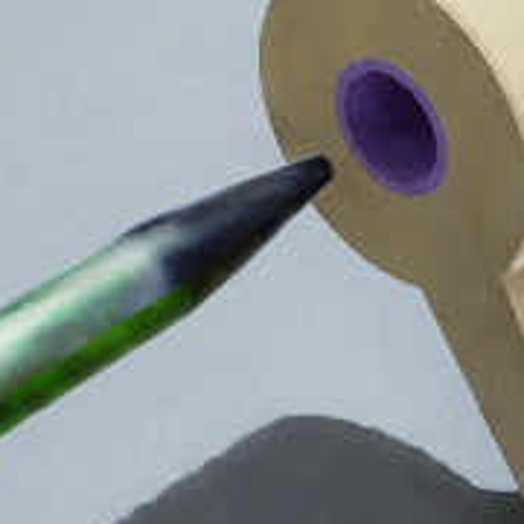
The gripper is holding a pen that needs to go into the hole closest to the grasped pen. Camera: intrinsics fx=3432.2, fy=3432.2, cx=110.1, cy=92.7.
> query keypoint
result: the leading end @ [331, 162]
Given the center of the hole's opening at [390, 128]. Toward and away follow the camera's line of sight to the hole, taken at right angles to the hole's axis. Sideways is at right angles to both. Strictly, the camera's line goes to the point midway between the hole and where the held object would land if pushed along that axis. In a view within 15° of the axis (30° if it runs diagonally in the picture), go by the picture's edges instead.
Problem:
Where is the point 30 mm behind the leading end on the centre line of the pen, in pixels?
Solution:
[84, 319]

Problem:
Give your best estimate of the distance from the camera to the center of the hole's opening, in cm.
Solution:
32.5 cm

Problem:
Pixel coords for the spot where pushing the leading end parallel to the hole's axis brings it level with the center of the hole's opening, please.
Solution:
[404, 118]

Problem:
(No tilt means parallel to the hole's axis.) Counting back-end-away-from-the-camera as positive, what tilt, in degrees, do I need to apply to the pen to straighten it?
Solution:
-6 degrees

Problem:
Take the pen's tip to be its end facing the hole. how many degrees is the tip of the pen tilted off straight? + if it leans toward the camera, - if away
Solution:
+6°

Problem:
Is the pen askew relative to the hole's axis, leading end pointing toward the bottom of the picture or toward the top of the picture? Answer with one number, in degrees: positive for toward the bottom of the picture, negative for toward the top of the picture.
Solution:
-1

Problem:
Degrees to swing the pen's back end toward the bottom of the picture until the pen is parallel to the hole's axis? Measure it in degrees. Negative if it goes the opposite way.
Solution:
-1

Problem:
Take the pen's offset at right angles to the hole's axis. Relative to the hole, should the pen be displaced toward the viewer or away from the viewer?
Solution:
Away from the viewer

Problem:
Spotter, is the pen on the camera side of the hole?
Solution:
Yes

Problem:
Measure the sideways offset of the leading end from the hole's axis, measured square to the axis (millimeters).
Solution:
2.6 mm

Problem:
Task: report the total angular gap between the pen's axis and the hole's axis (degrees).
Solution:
6 deg
